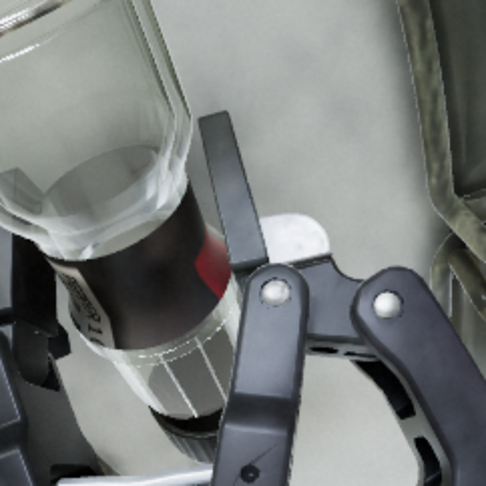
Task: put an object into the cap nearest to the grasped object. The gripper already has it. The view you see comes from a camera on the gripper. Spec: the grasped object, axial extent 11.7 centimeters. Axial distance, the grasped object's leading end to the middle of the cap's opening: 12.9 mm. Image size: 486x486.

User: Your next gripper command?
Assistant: Swing the object's tail end 3° to the far side, pivoting on its leading end. Move the object 2.4 mm right and 2.1 mm to the far side. Then push it straight in.
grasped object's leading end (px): [192, 365]
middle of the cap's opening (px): [208, 379]
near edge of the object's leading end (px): [215, 412]
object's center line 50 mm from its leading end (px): [135, 255]
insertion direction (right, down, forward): [0.34, 0.76, 0.56]
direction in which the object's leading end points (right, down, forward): [0.33, 0.73, 0.60]
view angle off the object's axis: 35°
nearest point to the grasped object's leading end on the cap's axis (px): [197, 357]
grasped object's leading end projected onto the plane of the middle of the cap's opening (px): [203, 387]
